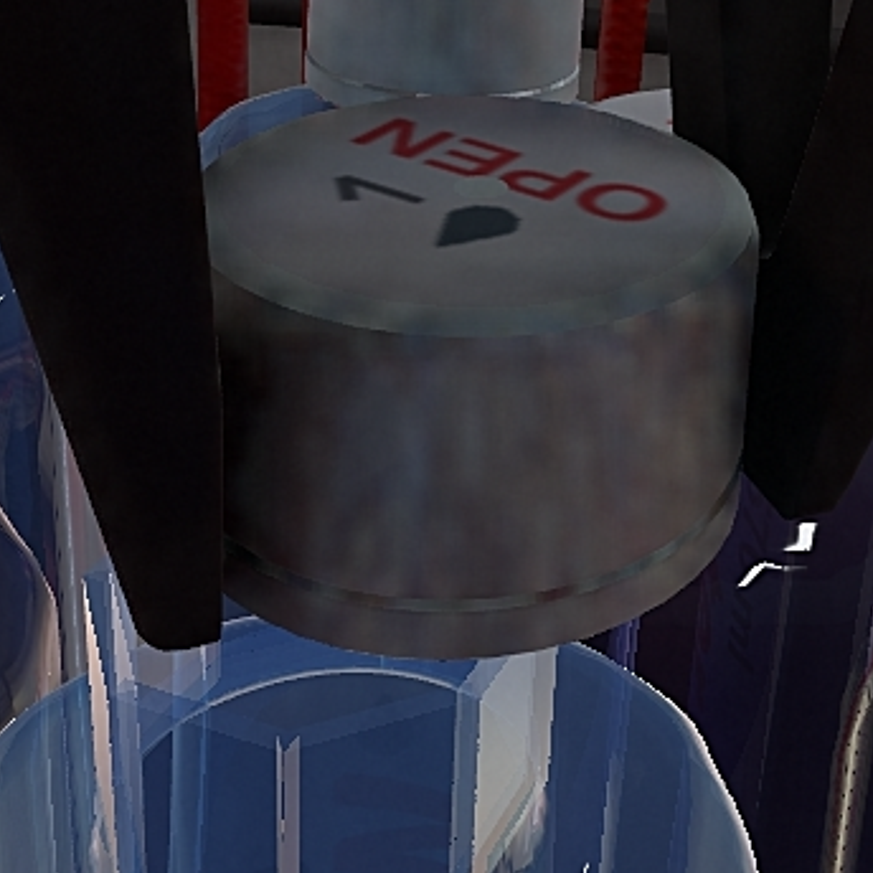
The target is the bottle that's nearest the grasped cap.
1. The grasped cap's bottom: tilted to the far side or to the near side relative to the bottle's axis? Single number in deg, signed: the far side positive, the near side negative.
-1
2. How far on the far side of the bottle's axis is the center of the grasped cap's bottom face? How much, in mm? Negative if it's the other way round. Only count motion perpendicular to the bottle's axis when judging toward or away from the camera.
2.2
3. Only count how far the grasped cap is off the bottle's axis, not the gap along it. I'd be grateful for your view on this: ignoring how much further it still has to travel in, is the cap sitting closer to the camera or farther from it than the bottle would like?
farther
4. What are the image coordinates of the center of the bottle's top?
(327, 577)
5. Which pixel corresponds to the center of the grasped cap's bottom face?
(471, 482)
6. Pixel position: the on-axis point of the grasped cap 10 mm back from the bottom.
(475, 337)
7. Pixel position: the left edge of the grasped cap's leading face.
(182, 495)
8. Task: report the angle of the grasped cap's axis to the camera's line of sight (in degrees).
55
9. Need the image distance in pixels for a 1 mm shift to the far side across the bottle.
11.2
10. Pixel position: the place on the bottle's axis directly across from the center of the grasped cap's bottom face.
(328, 511)
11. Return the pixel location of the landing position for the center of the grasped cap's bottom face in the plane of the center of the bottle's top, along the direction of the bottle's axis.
(468, 546)
